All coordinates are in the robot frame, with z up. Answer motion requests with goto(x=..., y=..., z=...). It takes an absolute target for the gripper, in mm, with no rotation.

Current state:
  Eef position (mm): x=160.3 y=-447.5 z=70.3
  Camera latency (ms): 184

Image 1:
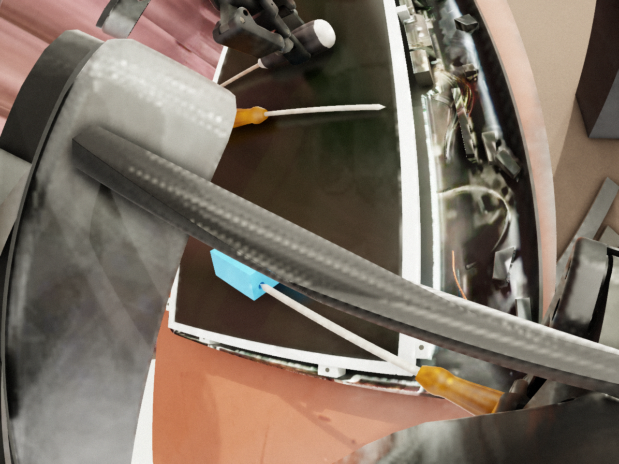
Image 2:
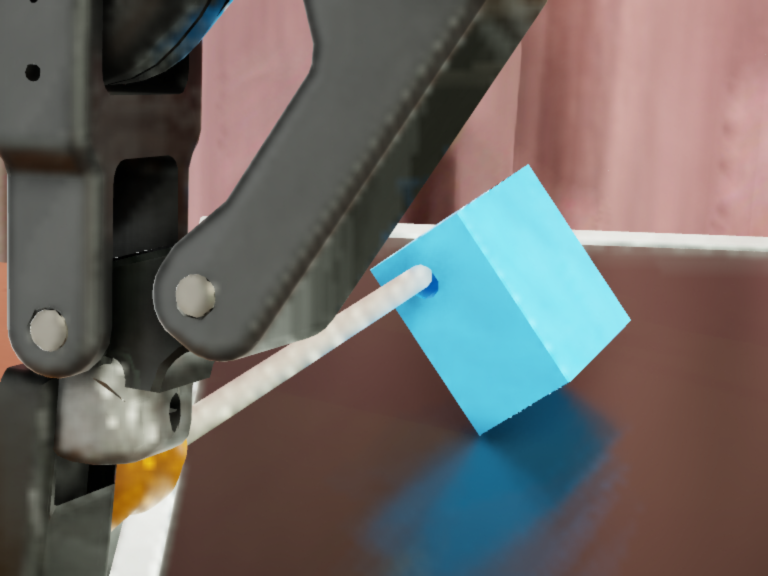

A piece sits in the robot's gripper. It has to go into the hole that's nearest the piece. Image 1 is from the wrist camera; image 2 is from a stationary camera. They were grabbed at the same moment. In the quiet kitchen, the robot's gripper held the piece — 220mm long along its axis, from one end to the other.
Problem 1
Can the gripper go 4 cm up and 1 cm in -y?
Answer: goto(x=160.3, y=-457.5, z=110.3)
